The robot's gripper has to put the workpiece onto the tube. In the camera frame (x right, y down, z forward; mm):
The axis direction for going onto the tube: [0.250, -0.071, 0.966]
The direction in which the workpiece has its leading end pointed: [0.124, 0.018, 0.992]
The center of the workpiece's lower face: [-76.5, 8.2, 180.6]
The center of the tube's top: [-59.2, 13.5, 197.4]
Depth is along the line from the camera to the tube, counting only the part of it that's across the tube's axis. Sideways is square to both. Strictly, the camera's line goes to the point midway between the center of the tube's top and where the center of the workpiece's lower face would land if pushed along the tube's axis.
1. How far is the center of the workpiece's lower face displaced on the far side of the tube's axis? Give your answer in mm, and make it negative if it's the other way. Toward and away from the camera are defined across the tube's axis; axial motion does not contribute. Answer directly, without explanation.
11
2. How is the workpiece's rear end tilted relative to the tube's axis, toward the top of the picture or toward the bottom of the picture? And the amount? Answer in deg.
Up, 4°
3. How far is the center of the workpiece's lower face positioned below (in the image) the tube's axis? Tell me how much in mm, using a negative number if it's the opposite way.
-9
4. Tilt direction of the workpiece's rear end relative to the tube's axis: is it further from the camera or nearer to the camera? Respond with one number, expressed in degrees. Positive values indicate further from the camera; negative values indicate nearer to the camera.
-8
